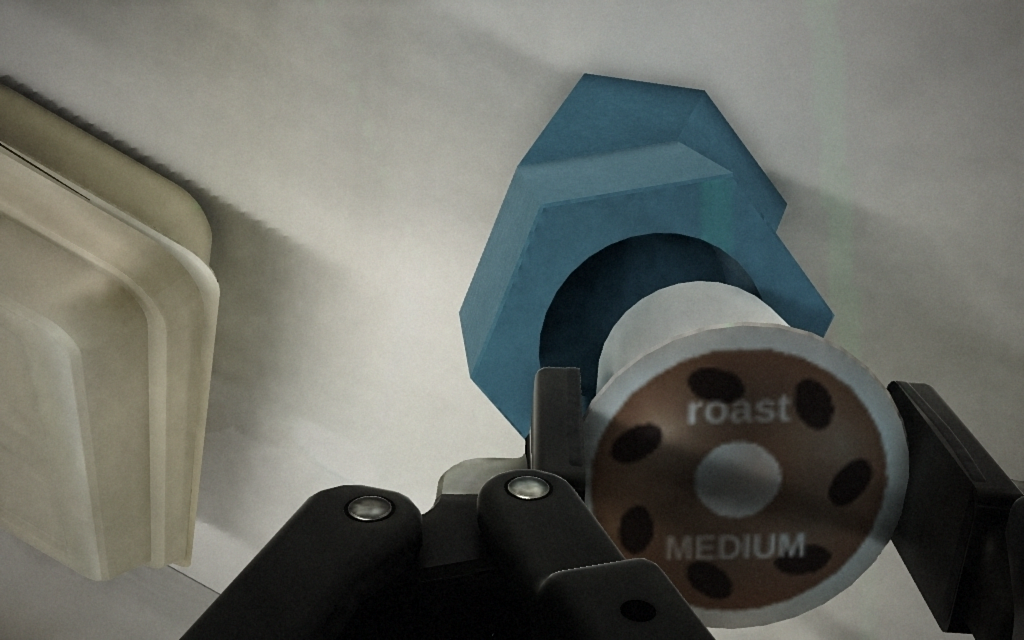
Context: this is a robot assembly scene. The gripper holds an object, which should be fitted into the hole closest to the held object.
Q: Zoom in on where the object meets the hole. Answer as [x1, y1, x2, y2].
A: [460, 80, 920, 540]
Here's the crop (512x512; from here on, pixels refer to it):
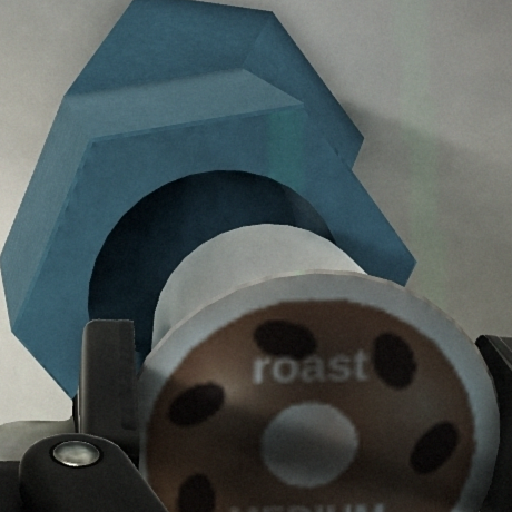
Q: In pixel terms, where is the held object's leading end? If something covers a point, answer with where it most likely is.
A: [261, 325]
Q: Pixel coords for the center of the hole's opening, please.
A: [216, 297]
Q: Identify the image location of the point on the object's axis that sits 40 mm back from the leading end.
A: [303, 436]
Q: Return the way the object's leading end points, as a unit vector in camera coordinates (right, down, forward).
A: [0.02, -0.34, 0.94]
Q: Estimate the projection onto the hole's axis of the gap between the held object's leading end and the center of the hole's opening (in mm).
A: 4 mm
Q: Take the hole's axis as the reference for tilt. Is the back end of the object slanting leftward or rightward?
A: It slants leftward.
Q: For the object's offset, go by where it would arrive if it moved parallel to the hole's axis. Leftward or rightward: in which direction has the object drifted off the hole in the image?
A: Rightward
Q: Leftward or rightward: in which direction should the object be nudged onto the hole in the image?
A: Leftward
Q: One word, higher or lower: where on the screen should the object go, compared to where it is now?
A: higher
